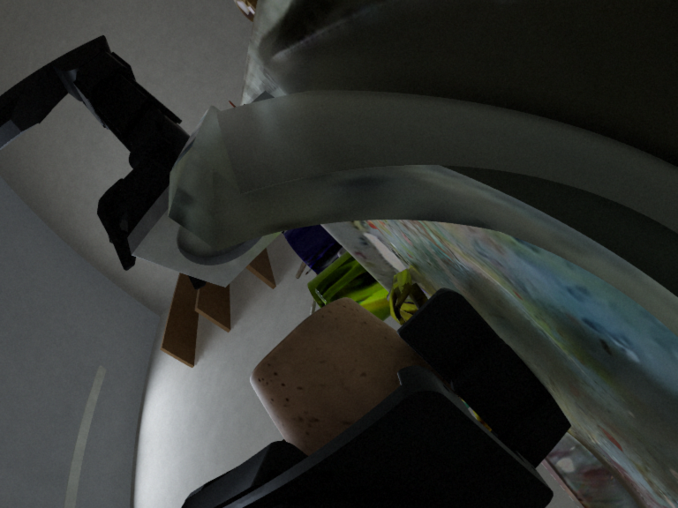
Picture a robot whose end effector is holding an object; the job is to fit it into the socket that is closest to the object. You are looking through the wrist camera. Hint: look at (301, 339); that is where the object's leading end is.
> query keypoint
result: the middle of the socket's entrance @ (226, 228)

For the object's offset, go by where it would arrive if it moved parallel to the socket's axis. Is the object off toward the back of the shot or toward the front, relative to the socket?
Toward the front

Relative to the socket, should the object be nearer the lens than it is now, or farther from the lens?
Farther

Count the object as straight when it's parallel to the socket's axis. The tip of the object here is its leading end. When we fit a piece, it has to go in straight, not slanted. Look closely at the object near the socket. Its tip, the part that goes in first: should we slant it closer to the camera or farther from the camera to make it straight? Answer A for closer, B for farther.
B

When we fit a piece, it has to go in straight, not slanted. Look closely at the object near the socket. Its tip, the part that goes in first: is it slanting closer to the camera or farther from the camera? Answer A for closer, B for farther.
A

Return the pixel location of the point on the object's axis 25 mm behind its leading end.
(330, 371)

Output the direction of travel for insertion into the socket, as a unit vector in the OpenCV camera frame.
[-0.60, -0.68, 0.42]

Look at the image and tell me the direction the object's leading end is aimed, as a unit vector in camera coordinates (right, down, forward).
[-0.68, -0.67, 0.31]

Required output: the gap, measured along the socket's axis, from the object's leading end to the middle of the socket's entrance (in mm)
118.5

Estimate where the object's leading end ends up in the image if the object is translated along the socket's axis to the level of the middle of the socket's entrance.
(220, 214)

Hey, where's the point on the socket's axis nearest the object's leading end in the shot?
(304, 347)
